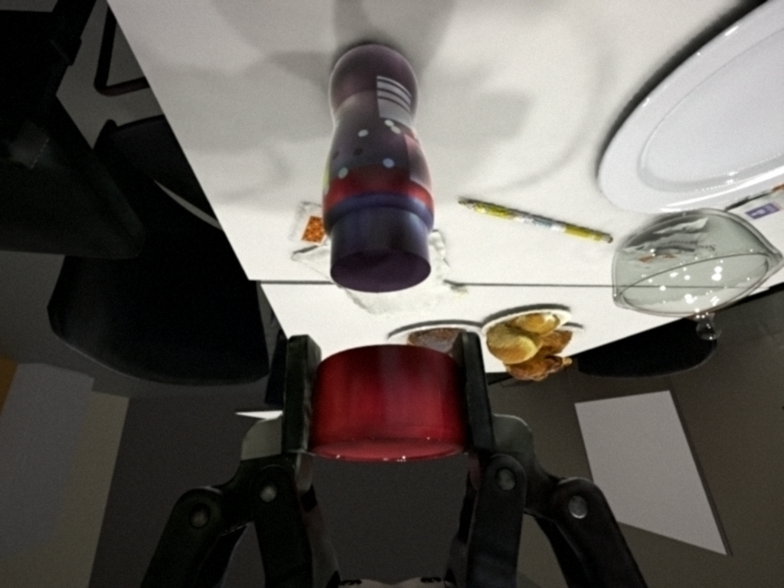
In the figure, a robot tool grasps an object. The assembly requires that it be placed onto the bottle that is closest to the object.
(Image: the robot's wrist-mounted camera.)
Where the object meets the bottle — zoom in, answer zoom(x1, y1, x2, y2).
zoom(250, 170, 580, 500)
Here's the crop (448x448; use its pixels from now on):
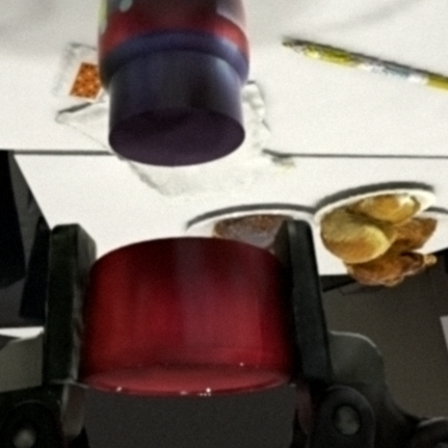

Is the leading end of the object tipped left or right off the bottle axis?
Right
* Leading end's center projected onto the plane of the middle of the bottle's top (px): [179, 141]
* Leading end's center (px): [186, 274]
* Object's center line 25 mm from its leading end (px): [186, 372]

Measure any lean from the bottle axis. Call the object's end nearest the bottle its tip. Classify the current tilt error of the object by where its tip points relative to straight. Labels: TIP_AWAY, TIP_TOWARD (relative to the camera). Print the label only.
TIP_AWAY
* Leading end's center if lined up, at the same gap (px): [184, 274]

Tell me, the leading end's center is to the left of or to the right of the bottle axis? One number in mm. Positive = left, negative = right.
0
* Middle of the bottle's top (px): [177, 141]
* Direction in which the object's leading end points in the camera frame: [-0.01, -0.84, 0.54]
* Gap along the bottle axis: 40 mm
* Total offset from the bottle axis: 1 mm
